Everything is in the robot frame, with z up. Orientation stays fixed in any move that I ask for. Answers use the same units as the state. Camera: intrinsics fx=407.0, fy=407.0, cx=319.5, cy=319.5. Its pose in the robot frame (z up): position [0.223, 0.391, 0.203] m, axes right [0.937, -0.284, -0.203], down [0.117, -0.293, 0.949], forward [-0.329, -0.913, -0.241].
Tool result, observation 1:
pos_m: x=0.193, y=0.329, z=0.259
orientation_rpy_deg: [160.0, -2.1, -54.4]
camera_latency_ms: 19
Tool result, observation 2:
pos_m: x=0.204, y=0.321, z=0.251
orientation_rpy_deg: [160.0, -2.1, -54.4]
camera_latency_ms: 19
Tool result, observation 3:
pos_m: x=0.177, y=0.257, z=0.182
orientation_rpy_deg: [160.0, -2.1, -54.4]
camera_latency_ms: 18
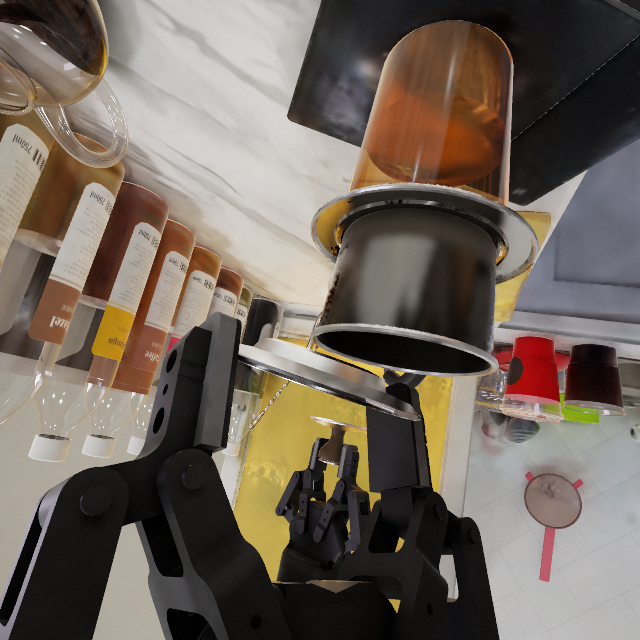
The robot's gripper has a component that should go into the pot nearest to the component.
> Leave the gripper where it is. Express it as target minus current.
x=0.000, y=0.000, z=0.000
